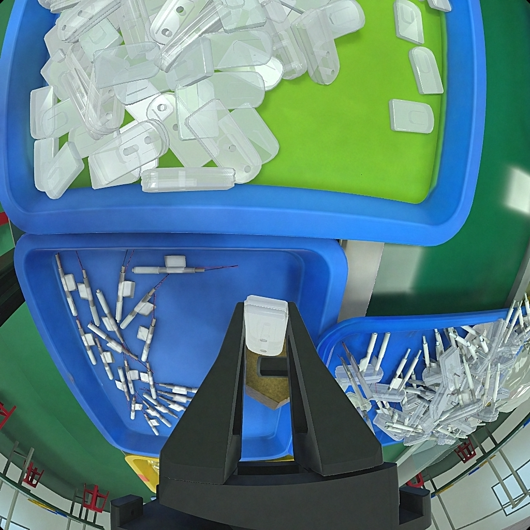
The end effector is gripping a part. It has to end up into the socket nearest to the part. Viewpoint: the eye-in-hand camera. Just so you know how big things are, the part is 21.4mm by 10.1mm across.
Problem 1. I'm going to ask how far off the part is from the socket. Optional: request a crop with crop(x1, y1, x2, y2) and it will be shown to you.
crop(190, 300, 310, 420)
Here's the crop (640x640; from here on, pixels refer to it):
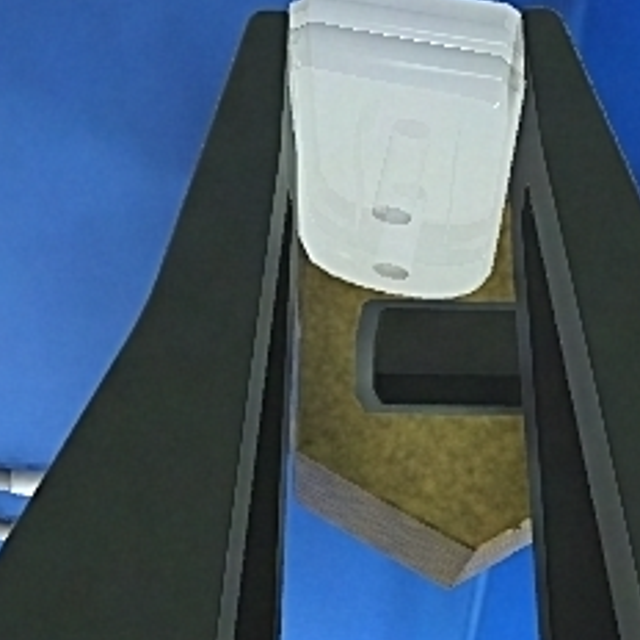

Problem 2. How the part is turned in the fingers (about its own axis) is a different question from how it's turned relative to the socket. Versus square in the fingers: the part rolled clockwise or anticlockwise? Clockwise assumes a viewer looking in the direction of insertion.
Clockwise

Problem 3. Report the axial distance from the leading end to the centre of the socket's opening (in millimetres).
8.3 mm

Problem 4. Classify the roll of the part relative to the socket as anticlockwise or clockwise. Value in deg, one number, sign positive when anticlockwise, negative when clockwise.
-11.5

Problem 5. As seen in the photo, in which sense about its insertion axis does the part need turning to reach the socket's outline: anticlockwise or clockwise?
anticlockwise

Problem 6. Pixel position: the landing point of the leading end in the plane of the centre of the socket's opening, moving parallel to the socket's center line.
(394, 282)

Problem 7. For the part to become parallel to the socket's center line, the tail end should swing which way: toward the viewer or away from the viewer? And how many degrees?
Toward, 0.2°

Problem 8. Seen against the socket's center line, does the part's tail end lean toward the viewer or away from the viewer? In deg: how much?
Away, 0.2°

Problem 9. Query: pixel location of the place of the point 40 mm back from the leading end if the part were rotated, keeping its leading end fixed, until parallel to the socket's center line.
(431, 89)

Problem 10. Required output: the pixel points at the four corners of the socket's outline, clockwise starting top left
(374, 306), (569, 310), (573, 406), (372, 403)

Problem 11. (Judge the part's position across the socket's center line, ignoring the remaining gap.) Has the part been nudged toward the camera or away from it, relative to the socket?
Away from it

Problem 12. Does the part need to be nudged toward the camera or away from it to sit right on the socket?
Toward it

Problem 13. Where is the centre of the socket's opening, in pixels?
(473, 357)

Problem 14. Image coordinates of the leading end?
(399, 257)

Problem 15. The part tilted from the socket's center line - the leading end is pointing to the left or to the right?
Right

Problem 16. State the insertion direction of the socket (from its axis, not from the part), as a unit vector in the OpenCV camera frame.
[-0.07, 0.65, 0.76]
